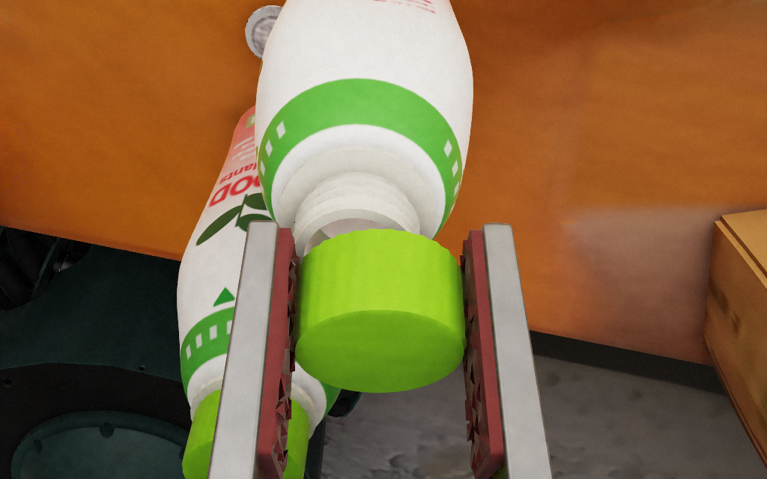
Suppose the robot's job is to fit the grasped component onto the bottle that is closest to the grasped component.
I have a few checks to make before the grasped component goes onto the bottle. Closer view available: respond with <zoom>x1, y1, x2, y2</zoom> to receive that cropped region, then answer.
<zoom>180, 100, 510, 430</zoom>
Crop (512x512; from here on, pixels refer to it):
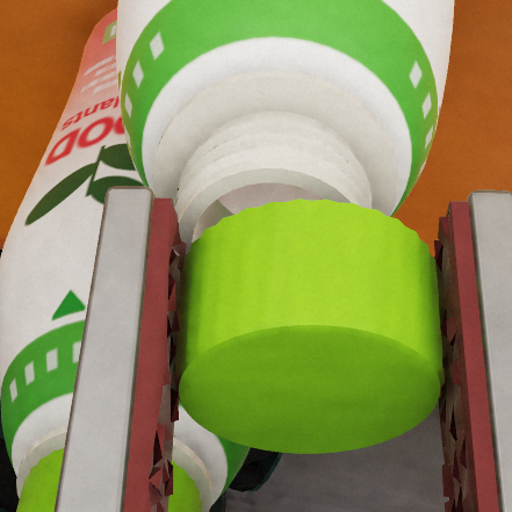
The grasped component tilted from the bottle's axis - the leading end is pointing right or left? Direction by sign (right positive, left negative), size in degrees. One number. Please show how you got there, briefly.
Leading end at (308, 280)
10 mm back along its center line: (309, 350)
If it were straight, that would be at (308, 334)
The difference has a component of 1.7 px right
At about 8.59 px/mm, that's 1.7 / 8.59 = 0.2 mm
Its rear end leans asin(0.2 / 10) = 1° that way, so its leading end points left
Answer: -1
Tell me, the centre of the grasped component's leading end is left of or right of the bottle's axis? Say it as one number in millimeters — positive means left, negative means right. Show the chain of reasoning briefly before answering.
Leading end at (308, 280), bottle at (272, 249)
Gap along the axis ≈ 6.5 mm
Pushed straight on, it lands at (309, 248)
Its miss has a component of 37.0 px right
Scale that way ≈ 7.78 px/mm
Offset = 37.0 / 7.78 = 4.8 mm
Answer: -4.8
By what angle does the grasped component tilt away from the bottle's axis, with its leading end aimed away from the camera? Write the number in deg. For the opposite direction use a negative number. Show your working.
If it were straight, the grasped component would be seen about 39° from end-on
It's seen about 55° from end-on
Its rear end leans 55 - 39 = 16° away from the camera, so its leading end points towards the camera
Answer: -16
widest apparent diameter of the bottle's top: 193 px
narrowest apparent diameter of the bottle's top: 152 px
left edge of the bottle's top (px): (174, 246)
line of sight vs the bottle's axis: 37°
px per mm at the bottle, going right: 7.8
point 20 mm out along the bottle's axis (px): (266, 356)
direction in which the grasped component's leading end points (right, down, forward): [-0.01, -0.78, 0.63]
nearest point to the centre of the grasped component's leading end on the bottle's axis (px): (270, 280)
